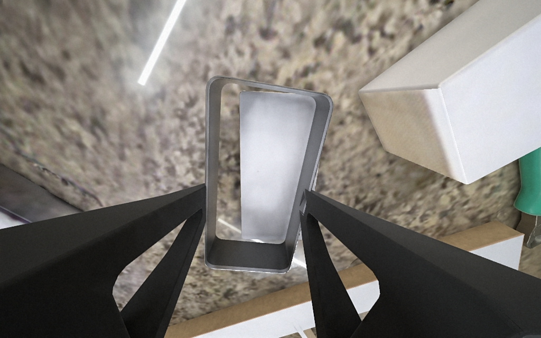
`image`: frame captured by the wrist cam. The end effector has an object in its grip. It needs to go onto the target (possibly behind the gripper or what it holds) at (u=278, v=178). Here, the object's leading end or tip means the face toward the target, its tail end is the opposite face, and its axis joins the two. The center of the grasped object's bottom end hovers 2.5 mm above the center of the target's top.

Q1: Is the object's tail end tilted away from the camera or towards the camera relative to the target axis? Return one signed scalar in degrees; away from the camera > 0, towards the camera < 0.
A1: 0.0

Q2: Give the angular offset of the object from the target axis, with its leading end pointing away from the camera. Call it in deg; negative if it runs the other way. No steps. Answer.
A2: 0.0

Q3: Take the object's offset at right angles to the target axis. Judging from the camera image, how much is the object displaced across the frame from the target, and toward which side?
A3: 12.7 mm toward the left

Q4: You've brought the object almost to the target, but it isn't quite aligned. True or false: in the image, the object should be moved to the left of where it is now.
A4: False

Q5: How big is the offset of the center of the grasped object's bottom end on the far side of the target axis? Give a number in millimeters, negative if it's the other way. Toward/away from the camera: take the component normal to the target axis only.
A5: -2.3

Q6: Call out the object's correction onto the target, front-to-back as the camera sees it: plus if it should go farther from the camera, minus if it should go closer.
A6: +2.3 mm

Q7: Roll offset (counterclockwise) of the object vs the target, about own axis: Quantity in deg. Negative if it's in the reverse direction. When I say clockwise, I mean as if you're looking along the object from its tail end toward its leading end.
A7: -5.3

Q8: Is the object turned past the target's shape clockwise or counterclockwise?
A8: clockwise
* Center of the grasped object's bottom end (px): (258, 178)
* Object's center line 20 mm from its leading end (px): (257, 195)
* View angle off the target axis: 25.7°
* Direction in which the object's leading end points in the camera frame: [-0.04, -0.37, 0.93]
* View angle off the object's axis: 25.2°
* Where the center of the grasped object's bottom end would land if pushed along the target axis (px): (259, 177)
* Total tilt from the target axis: 0.2°
